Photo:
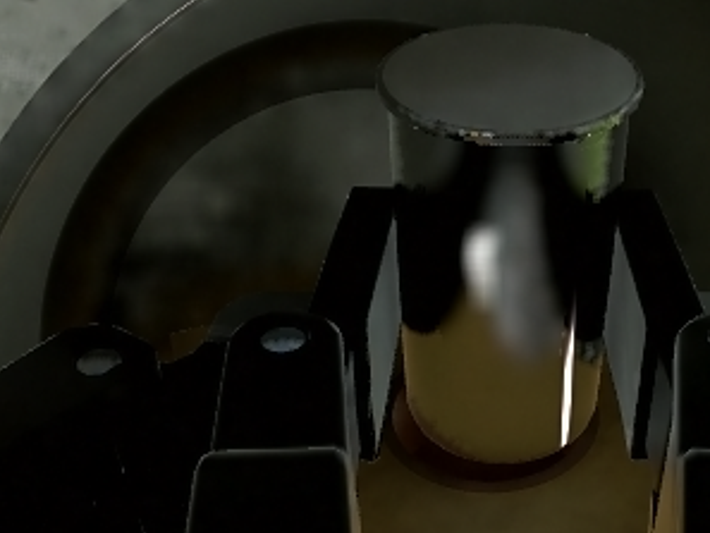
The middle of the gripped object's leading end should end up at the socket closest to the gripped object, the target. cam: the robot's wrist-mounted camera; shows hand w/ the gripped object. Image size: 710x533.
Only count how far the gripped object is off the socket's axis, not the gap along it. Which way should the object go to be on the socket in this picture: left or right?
left
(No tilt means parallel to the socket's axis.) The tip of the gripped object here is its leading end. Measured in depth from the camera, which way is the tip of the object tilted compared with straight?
Away from the camera
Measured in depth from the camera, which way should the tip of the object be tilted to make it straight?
Toward the camera
